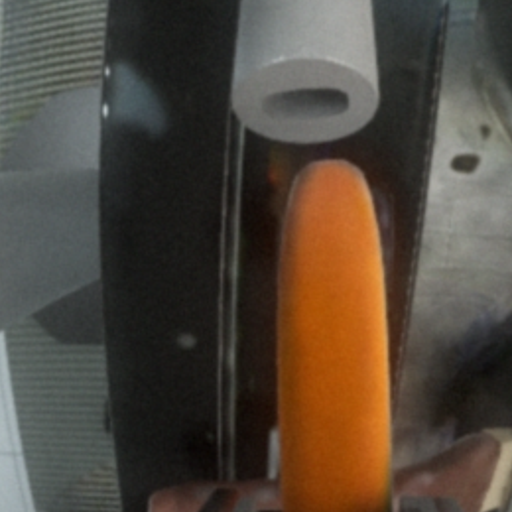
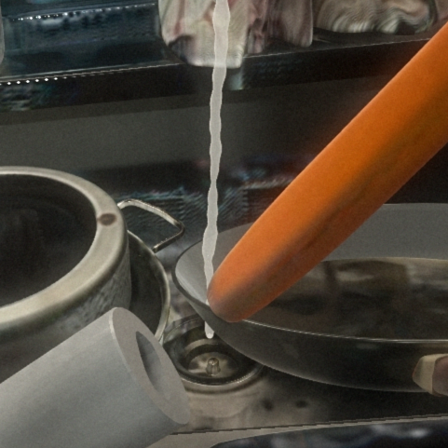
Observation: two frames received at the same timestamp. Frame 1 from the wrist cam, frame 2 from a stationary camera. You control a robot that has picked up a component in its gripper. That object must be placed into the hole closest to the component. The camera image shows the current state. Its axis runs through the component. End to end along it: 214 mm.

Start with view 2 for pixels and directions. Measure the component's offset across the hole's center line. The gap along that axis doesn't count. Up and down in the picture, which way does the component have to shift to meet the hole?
Down

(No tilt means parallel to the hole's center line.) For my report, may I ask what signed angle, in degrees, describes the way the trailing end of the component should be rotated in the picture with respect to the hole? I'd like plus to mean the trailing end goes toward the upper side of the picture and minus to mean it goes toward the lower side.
-12°

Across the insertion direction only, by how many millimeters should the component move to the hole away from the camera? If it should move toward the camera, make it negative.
-3.7 mm

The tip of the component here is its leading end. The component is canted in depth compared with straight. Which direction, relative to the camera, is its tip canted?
Away from the camera
